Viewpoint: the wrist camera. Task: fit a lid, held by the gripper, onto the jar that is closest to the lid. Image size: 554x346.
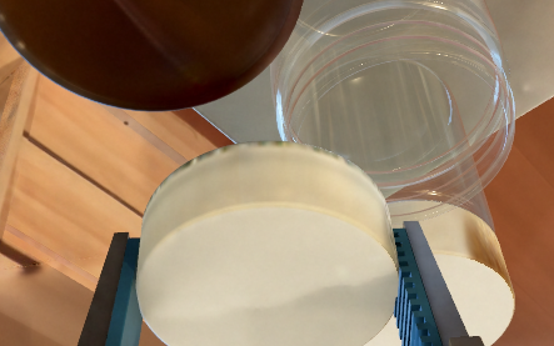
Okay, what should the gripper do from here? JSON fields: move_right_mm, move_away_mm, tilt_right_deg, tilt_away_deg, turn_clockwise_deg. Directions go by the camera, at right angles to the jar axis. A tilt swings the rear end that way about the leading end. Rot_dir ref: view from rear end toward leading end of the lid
{"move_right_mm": 35.5, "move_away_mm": -9.7, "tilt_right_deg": 0, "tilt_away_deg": 0, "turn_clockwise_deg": 0}
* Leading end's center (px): x=265, y=235
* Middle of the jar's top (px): x=400, y=147
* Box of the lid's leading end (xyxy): [141, 140, 390, 311]
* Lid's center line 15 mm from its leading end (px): x=267, y=281
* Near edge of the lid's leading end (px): x=245, y=141
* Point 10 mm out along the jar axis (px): x=406, y=174
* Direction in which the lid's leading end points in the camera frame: [-0.02, -0.72, 0.69]
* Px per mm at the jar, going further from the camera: 3.1
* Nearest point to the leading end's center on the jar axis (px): x=409, y=188
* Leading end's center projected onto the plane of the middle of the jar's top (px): x=264, y=194
